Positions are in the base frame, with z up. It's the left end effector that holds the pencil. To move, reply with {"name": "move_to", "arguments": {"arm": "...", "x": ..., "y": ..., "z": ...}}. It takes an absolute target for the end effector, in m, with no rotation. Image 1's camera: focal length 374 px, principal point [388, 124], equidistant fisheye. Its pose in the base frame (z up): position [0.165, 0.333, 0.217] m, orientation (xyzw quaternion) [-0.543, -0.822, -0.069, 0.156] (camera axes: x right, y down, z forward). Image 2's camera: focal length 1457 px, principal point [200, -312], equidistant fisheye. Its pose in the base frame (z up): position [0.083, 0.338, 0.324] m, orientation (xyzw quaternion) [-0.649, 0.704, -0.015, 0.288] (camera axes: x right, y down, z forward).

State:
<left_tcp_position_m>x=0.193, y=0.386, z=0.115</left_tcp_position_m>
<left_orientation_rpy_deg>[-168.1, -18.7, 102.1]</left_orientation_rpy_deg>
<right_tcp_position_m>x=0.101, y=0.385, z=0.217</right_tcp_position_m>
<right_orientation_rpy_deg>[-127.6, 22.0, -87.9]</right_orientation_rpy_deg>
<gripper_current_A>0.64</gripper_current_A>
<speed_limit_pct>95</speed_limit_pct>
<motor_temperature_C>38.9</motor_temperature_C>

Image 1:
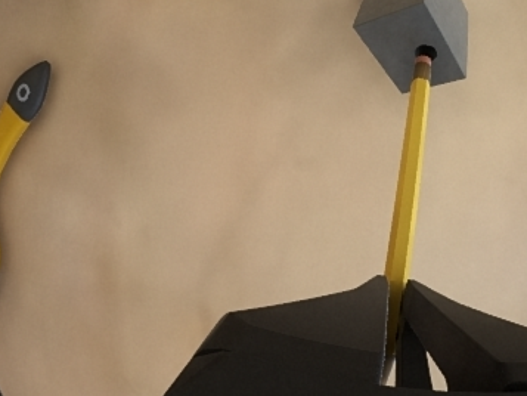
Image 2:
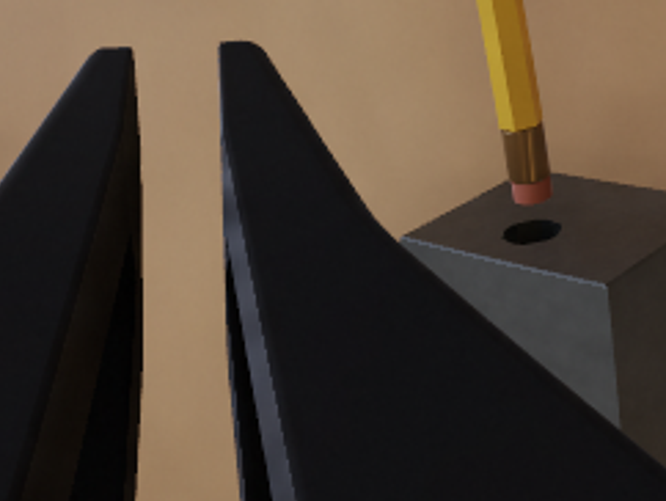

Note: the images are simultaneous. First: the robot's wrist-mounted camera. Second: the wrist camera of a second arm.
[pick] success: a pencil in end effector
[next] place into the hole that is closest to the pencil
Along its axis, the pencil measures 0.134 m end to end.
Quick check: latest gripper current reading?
0.64 A

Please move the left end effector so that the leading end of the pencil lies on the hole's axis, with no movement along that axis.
{"name": "move_to", "arguments": {"arm": "left", "x": 0.194, "y": 0.387, "z": 0.114}}
